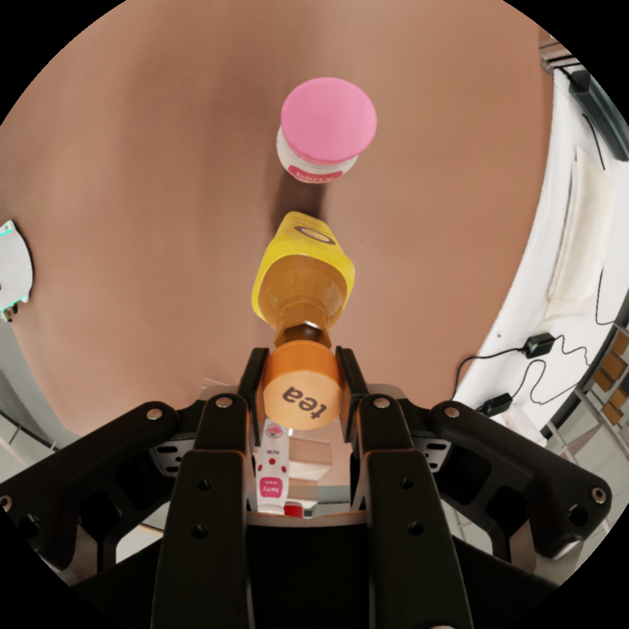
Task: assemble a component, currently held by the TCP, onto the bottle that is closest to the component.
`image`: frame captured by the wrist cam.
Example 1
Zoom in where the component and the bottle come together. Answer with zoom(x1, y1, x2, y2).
zoom(220, 280, 380, 440)
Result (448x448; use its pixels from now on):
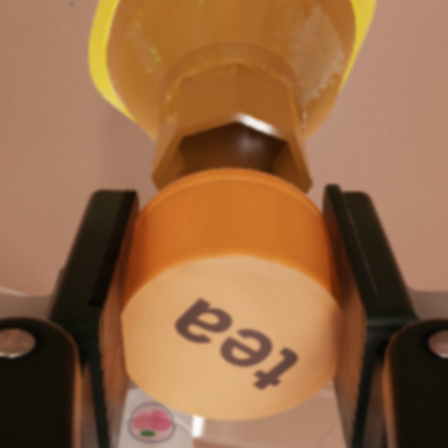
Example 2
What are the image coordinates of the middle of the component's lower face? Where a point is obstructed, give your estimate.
[230, 252]
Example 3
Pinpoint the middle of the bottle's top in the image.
[232, 181]
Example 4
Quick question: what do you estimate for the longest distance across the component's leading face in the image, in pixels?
203
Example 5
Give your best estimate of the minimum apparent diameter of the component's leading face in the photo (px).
161
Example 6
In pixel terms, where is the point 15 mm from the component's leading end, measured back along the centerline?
[231, 318]
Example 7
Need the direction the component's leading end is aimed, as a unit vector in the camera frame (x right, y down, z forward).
[-0.05, -0.41, 0.91]
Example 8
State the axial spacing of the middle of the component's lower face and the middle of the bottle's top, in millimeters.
10.3
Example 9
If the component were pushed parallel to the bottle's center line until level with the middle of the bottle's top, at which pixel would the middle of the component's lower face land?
[229, 210]
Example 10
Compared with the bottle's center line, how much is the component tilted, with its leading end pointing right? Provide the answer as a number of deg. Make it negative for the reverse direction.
0
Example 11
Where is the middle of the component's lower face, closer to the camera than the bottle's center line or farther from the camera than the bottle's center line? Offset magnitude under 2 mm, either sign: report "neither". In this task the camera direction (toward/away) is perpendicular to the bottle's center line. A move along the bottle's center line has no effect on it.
farther
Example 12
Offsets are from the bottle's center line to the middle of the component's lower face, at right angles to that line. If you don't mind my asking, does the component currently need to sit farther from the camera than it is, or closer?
closer
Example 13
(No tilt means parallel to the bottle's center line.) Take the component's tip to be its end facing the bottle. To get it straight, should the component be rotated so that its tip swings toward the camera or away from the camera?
Toward the camera
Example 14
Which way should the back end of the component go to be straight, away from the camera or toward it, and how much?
Away from the camera, 5 degrees.
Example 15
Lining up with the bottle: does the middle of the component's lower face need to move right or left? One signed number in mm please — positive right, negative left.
0.6
